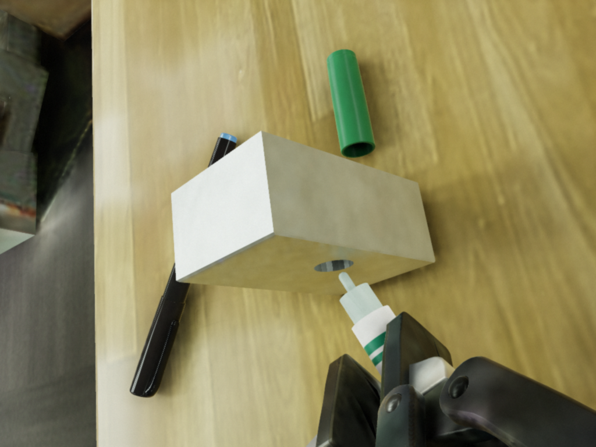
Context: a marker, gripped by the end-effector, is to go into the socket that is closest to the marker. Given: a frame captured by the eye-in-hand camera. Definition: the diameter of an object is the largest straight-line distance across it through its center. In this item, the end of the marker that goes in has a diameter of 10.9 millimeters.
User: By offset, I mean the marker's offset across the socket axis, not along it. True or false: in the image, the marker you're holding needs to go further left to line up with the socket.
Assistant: True
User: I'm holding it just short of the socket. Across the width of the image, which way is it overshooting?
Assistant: To the right.
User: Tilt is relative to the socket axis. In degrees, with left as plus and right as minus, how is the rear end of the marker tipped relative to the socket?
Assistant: -23°
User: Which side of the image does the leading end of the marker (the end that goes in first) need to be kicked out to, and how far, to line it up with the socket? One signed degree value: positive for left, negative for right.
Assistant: -23°
